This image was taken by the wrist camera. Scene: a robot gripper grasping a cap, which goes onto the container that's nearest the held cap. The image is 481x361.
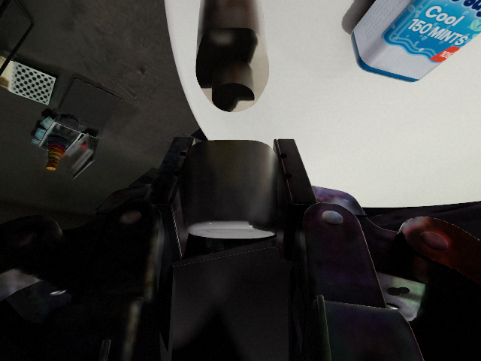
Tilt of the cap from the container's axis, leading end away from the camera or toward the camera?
toward
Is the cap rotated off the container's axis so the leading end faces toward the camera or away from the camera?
toward
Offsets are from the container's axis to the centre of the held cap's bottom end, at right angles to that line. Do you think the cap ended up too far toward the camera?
Yes
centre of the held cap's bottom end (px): (233, 167)
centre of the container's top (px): (233, 98)
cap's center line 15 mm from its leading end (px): (233, 209)
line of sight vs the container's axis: 49.8°
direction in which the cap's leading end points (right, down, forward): [0.00, -0.96, 0.28]
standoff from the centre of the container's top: 34.2 mm
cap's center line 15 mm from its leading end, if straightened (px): (234, 208)
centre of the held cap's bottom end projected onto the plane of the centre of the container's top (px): (232, 90)
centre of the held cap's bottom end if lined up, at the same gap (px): (234, 173)
